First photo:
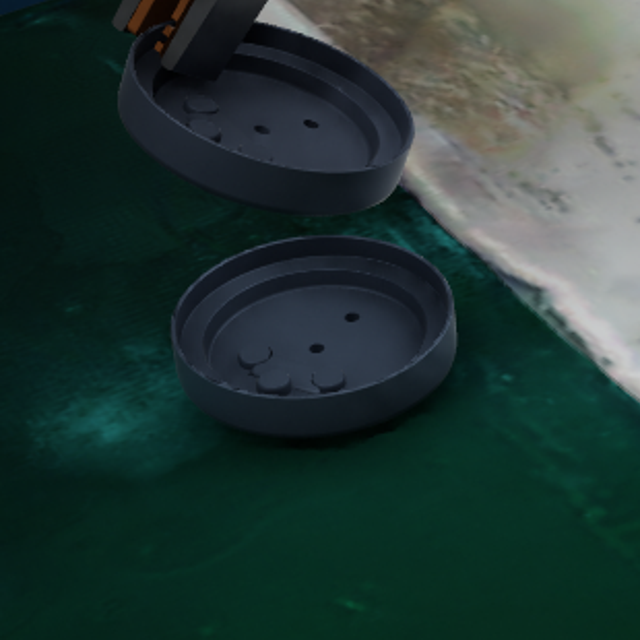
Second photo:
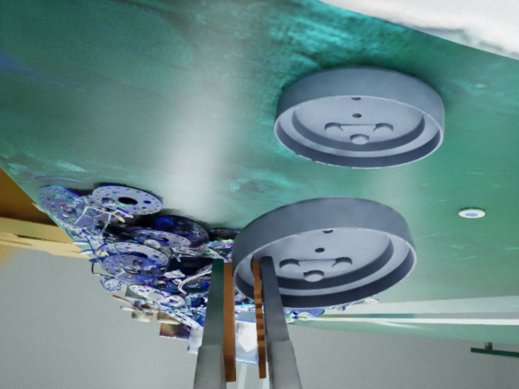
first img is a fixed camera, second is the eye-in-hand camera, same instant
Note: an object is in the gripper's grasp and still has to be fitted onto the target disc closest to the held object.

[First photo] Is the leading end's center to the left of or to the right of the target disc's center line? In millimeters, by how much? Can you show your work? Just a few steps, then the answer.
Leading end at (257,142), target disc at (312,313)
Gap along the axis ≈ 42.3 mm
Pushed straight on, it lands at (279,300)
Its miss has a component of 31.4 px to the left
Scale that way ≈ 4.44 px/mm
Offset = 31.4 / 4.44 = 7.1 mm
So: Left, 7.1 mm
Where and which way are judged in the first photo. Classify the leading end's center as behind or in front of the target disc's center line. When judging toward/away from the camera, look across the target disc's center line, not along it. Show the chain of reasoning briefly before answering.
The first photo: leading end at (257,142), target disc at (312,313)
The second photo: leading end at (318,242), target disc at (354,138)
Let g be the gap along the axis, d the offset away from the first photo's camera, and s the offset to the right in the first photo
s ≈ -7.1 mm
In the first photo it looks 38.5 mm out along the axis: 0.82 g + 0.57 d = 38.5
In the second photo it looks 38.3 mm out along the axis: 0.9 g - 0.3 d - 0.3 s = 38.3
Solving: g = 42.4 mm, d = 6.6 mm
So: Behind
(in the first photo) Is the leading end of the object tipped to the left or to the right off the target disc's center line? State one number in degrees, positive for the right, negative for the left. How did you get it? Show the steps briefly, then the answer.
Leading end at (257,142)
10 mm back along its center line: (269,104)
If it were straight, that would be at (252,104)
The difference has a component of 17.0 px to the right
At about 4.63 px/mm, that's 17.0 / 4.63 = 3.7 mm
Its tail end leans asin(3.7 / 10) = 22° that way, so its leading end points to the left
So: -22
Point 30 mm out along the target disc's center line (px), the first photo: (298,202)
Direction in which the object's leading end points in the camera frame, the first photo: [-0.32, 0.81, 0.49]
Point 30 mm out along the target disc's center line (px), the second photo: (348,212)
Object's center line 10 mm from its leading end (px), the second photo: (322,266)
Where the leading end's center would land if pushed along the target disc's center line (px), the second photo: (329,136)
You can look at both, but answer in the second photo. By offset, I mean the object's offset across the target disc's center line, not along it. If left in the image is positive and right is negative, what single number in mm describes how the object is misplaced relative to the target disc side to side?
+9.8 mm
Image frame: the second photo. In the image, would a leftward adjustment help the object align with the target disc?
No
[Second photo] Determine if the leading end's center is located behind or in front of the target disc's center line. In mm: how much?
Behind, 0.4 mm
